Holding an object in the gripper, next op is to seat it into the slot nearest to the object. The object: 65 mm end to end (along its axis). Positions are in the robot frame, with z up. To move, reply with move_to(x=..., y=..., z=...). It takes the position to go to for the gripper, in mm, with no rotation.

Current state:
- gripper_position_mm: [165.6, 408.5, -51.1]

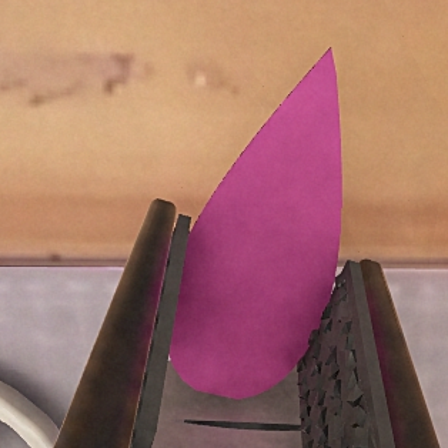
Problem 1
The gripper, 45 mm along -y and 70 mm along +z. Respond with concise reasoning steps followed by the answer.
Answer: Now at [165.6, 408.5, -51.1]
Move by [0.0, -45.0, 70.0]
x: 165.6 + 0.0 = 165.6
y: 408.5 - 45.0 = 363.5
z: -51.1 + 70.0 = 18.9
=> move_to(x=165.6, y=363.5, z=18.9)
